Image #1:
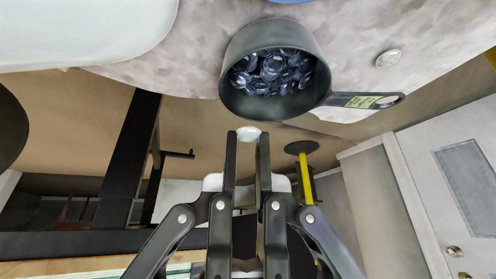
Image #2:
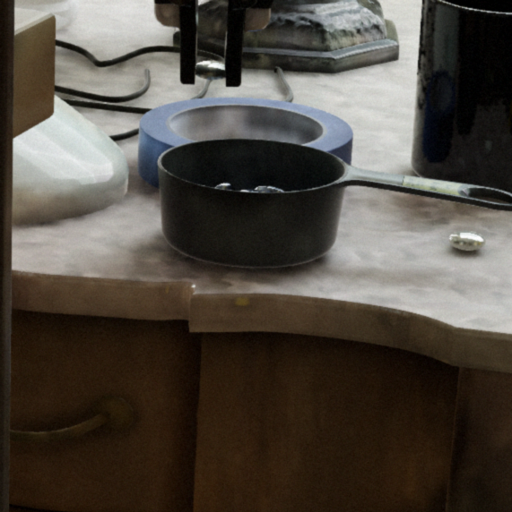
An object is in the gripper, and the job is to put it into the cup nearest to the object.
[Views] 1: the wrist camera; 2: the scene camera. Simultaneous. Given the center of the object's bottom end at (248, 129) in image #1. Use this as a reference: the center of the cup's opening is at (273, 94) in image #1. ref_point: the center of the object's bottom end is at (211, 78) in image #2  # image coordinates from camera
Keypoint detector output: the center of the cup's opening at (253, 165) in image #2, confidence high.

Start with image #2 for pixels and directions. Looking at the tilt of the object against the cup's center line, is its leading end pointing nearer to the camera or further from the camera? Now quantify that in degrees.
Further, 0.1 degrees

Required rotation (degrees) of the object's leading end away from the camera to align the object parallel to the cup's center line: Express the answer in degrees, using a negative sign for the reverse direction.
-0.1

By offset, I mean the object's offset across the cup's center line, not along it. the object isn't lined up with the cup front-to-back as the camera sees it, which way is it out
back, away from the camera

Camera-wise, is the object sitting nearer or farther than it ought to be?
farther

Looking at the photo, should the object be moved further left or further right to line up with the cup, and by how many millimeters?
Further right, 21.0 mm

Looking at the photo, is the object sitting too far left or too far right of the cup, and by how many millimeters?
Too far left, 21.0 mm

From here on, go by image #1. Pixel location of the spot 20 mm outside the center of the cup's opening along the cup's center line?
(275, 115)

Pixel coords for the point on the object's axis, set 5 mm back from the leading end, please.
(248, 136)

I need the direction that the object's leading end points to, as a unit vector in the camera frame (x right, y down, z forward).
[0.00, -0.90, 0.43]

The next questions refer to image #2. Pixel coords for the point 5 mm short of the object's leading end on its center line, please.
(212, 67)

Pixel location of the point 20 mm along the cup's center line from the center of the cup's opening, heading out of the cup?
(255, 123)

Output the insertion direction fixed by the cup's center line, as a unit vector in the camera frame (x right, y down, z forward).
[-0.08, 0.95, 0.32]

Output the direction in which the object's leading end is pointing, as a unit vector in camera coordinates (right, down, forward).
[-0.07, 0.95, 0.32]

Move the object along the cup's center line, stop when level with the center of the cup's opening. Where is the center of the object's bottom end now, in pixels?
(207, 156)

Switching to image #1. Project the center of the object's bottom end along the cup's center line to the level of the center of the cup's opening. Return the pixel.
(247, 85)
